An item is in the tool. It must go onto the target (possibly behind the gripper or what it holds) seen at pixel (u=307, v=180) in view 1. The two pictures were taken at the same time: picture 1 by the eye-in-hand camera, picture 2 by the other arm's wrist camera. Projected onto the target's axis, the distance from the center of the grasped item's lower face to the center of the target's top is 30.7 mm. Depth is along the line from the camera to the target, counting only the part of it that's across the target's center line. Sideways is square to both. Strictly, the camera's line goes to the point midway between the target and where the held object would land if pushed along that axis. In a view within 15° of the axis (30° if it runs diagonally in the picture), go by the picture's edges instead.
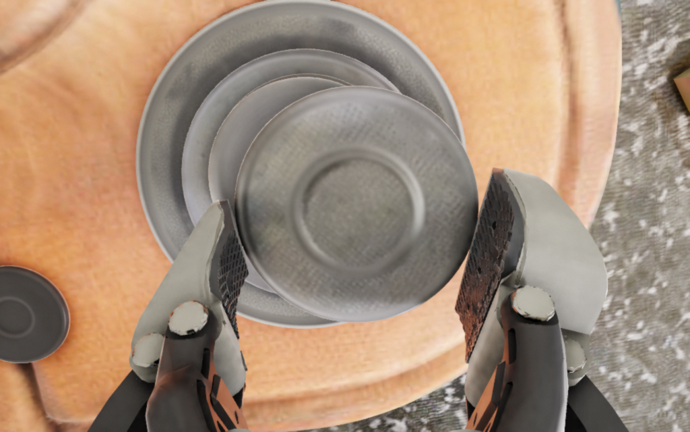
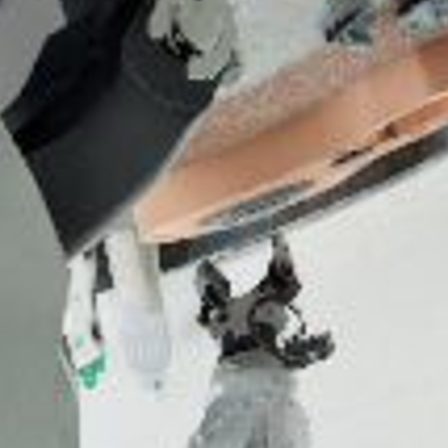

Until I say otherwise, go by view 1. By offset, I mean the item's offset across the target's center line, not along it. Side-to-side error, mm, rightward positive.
16.1 mm
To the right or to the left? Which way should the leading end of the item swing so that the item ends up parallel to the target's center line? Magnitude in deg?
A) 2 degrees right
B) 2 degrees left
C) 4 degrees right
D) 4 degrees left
D
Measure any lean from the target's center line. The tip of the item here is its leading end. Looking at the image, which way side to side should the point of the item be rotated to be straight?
Left
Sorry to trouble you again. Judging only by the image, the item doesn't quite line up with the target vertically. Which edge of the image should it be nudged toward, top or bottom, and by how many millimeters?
Top, 5.9 mm
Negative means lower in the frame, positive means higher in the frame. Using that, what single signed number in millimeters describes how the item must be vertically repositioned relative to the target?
+5.9 mm
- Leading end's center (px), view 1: [355, 211]
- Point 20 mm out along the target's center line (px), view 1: [305, 188]
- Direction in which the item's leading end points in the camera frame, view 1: [0.03, -0.28, 0.96]
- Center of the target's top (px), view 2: [256, 217]
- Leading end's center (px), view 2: [246, 248]
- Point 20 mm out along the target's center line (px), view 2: [260, 234]
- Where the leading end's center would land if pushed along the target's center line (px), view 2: [241, 222]
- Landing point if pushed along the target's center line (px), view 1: [350, 195]
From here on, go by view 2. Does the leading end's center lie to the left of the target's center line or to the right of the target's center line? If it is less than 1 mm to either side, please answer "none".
Left
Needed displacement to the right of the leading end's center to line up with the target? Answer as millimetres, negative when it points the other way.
17.1
